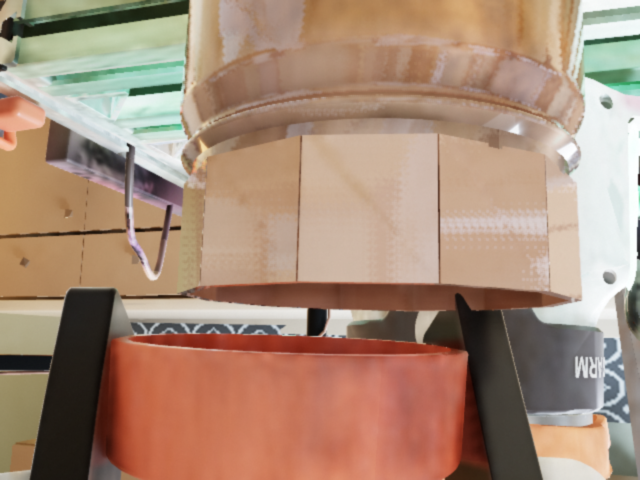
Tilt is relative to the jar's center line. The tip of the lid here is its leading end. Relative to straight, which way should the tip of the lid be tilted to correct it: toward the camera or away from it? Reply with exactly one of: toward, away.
away
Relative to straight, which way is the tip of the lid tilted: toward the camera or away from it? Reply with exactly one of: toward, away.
toward
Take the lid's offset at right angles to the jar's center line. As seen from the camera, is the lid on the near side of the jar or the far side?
far
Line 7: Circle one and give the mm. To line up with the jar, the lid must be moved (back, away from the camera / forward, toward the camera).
Forward, toward the camera, 21.0 mm
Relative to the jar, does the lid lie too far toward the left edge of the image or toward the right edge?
It lies too far toward the left edge.
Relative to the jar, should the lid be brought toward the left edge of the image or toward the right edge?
It should be brought toward the right edge.
